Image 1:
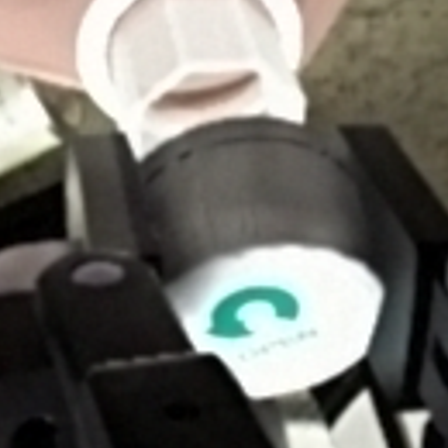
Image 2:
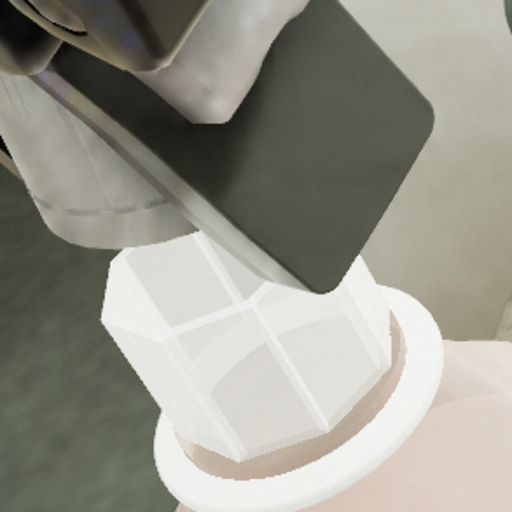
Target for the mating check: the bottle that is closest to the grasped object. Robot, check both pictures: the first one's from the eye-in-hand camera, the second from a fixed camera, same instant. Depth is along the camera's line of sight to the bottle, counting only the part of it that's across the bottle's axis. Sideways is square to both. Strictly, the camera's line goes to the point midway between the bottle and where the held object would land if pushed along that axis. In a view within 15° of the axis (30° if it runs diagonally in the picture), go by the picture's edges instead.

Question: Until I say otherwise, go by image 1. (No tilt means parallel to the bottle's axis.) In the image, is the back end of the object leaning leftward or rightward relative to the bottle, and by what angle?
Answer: Leftward, 4.1°

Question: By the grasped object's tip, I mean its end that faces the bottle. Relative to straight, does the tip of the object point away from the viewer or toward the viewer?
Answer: toward

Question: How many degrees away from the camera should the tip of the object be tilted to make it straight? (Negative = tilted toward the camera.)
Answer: 4.4°

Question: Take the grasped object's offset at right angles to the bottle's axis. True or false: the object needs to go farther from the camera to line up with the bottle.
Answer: False
